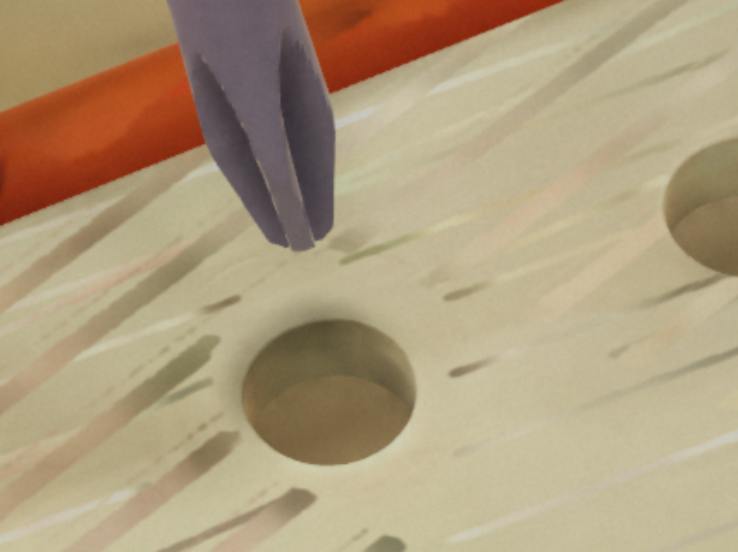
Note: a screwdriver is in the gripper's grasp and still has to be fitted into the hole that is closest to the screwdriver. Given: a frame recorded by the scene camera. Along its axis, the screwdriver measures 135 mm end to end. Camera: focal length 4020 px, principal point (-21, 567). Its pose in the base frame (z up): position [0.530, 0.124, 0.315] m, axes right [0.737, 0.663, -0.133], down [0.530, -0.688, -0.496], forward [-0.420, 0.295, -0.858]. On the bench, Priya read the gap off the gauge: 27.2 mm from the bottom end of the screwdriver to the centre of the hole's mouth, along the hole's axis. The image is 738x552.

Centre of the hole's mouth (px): (329, 391)
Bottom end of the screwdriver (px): (302, 236)
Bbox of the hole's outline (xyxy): [244, 319, 415, 464]
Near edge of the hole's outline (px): (337, 464)
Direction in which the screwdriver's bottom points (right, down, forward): [0.27, 0.67, 0.69]
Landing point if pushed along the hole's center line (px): (322, 416)
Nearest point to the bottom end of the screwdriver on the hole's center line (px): (309, 209)

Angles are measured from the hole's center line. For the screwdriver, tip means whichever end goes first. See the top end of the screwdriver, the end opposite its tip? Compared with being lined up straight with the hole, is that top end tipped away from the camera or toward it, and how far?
Away from the camera, 14 degrees.

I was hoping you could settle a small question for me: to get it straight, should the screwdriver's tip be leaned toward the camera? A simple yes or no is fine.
No

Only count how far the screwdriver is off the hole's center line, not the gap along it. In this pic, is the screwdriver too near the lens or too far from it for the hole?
Too near

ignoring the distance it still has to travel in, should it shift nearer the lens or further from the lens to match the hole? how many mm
further from the lens, 2.5 mm

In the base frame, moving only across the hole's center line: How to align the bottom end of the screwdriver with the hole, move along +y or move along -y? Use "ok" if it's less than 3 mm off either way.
ok

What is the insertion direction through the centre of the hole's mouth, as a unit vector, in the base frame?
[0.00, 0.00, -1.00]

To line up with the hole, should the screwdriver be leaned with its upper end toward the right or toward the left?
Its upper end should be leaned toward the right.

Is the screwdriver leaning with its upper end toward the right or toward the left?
Its upper end is leaning toward the left.

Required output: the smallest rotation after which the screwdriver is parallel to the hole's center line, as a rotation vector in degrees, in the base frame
[4, 15, 0]

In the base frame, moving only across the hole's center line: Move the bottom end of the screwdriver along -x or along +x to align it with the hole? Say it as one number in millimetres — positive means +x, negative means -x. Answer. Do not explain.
-1.2

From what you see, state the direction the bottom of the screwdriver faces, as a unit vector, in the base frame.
[0.26, -0.08, -0.96]

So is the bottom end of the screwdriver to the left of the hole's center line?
Yes

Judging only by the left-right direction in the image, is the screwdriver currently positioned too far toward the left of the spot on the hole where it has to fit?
Yes
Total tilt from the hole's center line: 16 degrees
